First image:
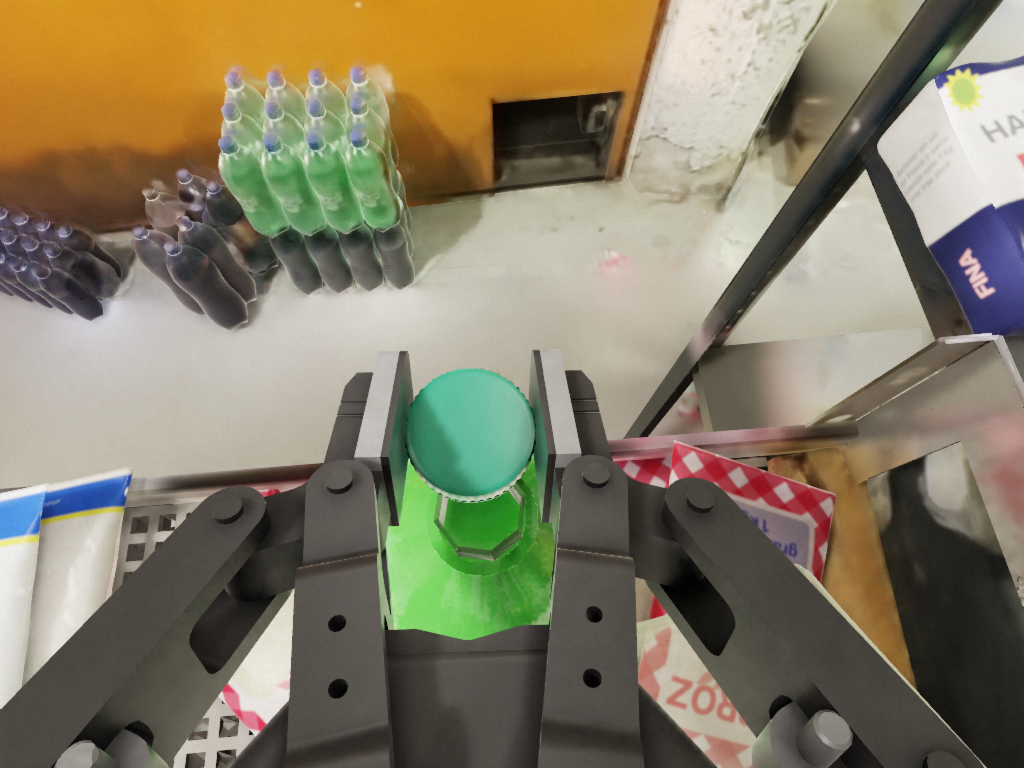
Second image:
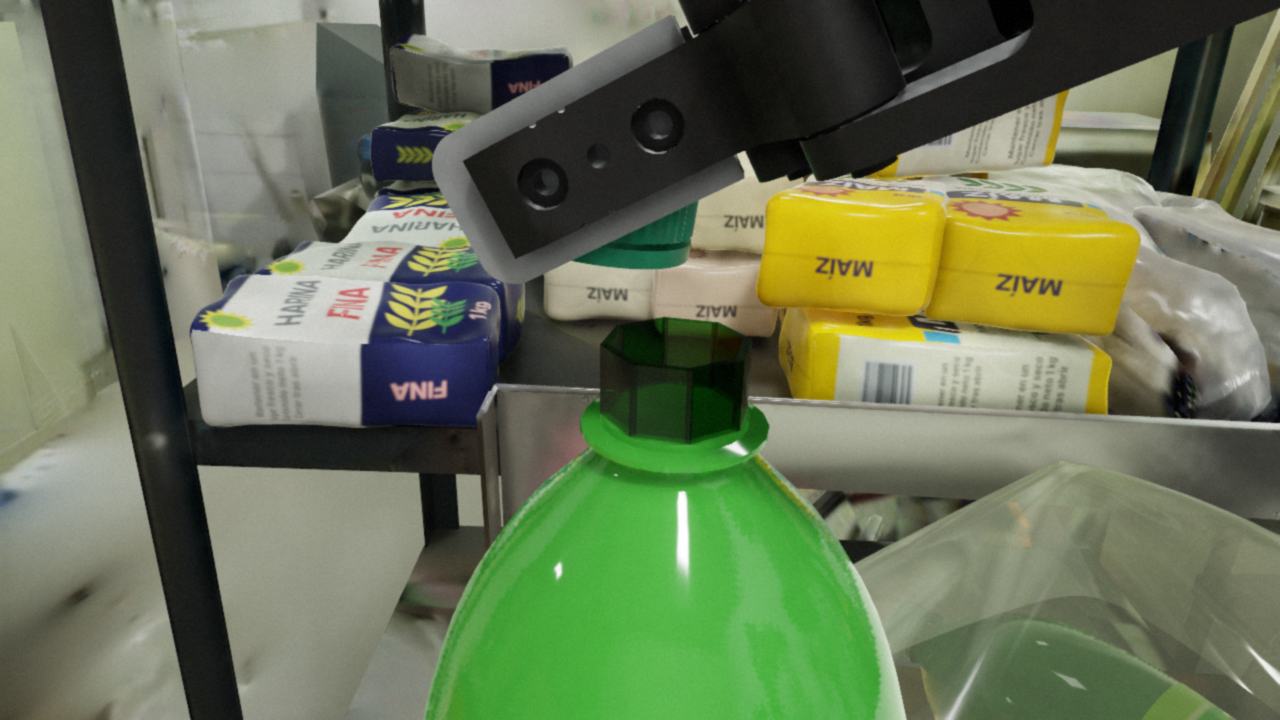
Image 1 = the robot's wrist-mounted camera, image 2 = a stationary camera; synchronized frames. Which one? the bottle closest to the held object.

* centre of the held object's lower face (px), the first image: (471,440)
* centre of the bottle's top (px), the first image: (480,508)
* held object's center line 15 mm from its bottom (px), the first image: (470,431)
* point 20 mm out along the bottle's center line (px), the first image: (476,493)
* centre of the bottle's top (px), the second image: (677,341)
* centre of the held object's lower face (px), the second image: (592,240)
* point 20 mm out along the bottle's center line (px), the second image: (681,225)
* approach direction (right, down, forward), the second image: [-0.02, 0.93, 0.37]
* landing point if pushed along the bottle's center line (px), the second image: (592,340)
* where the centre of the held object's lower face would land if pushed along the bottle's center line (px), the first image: (475,457)
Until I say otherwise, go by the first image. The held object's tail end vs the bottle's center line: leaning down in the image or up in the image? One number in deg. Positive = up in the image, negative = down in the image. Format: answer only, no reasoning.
-8.8
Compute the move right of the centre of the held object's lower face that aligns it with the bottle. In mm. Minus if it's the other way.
1.8
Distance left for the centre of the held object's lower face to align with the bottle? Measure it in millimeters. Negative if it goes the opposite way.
-1.8
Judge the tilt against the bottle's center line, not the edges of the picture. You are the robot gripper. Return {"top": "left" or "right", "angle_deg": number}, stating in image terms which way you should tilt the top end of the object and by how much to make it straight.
{"top": "left", "angle_deg": 2.4}
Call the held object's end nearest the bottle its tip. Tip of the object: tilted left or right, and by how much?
Left by 2.4°
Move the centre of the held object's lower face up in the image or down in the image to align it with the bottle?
down
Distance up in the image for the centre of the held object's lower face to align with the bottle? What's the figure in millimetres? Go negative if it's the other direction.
-14.2
